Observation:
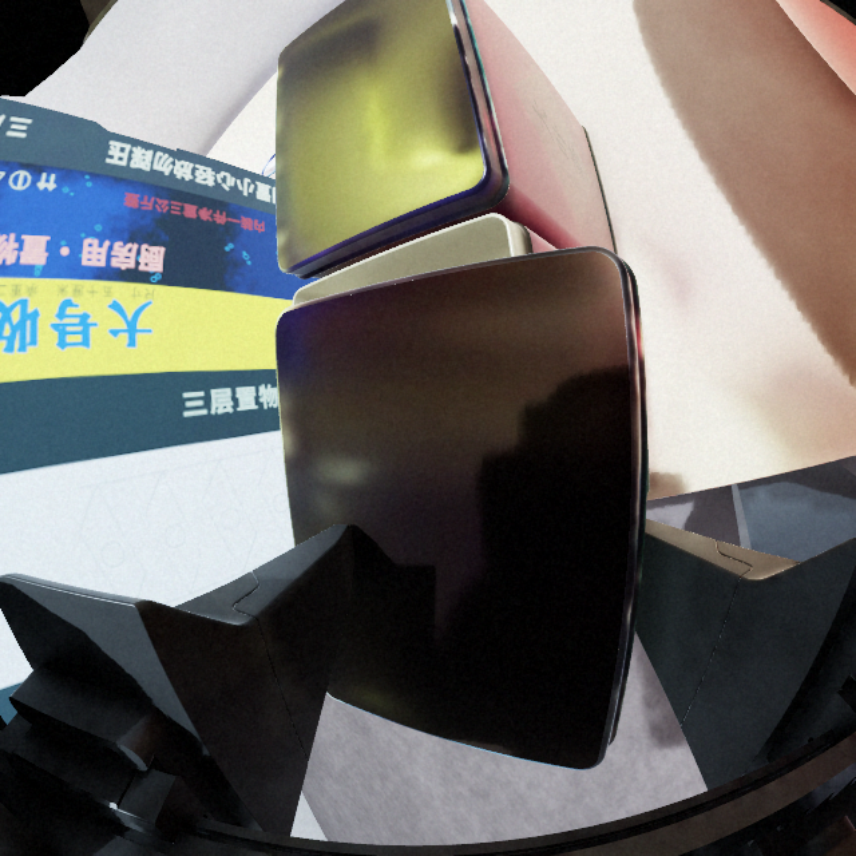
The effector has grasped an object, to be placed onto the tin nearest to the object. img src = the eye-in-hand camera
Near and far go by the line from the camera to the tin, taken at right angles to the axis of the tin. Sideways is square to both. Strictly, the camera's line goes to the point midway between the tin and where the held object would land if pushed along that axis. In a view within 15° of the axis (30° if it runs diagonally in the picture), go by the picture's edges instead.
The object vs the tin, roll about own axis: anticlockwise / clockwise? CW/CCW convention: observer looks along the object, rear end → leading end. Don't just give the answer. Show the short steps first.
Across its leading end, its midline runs from [433, 277] to [458, 721]
Matched to the tin, that would run from [421, 280] to [468, 723]
So it's rolled about 3° clockwise
Answer: Clockwise
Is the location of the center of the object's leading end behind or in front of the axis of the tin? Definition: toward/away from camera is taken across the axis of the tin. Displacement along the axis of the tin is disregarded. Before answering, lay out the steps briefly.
Leading end at [449, 534], tin at [398, 450]
Gap along the axis ≈ 13.1 mm
Pushed straight on, it lands at [475, 519]
Its miss has a component of 47.0 px toward the viewer
Scale that way ≈ 2.76 px/mm
Offset = 47.0 / 2.76 = 17.0 mm
Answer: In front
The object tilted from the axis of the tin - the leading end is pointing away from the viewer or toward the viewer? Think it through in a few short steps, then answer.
If it were straight, the object would be seen about 39° from end-on
It's seen about 33° from end-on
Its rear end leans 39 - 33 = 6° toward the viewer, so its leading end points away from the viewer
Answer: Away
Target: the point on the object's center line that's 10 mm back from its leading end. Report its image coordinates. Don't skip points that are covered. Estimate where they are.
[430, 547]
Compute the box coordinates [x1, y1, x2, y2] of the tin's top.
[290, 205, 550, 659]
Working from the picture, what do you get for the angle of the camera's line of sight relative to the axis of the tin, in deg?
41°
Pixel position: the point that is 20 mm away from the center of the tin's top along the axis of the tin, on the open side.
[350, 462]
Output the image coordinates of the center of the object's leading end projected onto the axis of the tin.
[368, 458]
